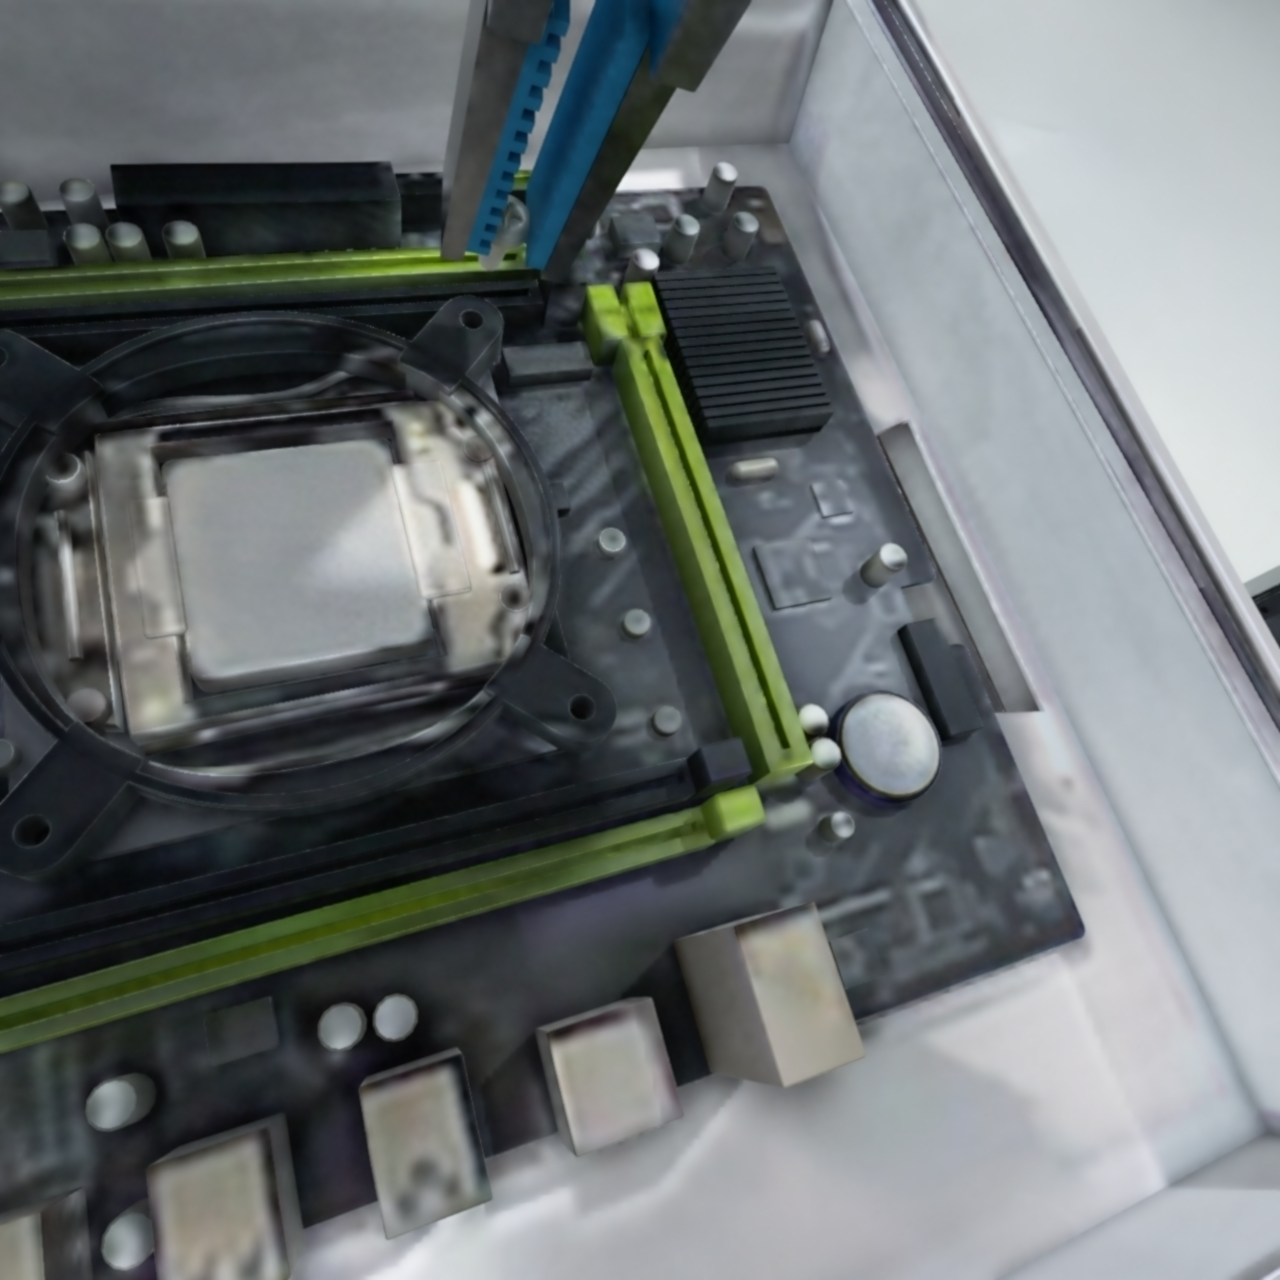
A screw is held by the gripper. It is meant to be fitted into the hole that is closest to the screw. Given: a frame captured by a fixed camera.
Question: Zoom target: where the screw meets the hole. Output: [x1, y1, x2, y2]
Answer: [360, 150, 600, 390]
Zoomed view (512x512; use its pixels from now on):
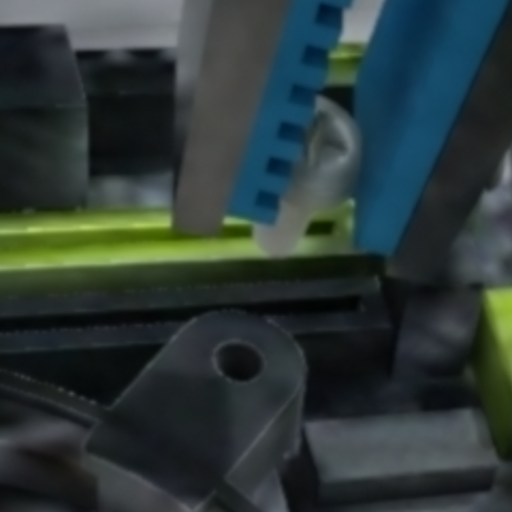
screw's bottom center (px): (275, 237)
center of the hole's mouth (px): (239, 361)
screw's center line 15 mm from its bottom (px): (315, 140)
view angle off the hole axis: 41.0°
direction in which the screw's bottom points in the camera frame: [-0.36, 0.10, 0.93]
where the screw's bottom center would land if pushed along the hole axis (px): (264, 343)
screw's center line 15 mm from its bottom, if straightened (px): (290, 91)

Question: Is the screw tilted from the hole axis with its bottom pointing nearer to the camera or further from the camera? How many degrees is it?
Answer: further, 14.7°

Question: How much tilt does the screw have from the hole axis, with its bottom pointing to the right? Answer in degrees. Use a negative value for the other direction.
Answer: -8.4

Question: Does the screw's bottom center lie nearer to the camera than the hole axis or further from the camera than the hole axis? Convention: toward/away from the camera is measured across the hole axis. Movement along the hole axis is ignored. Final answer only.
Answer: further
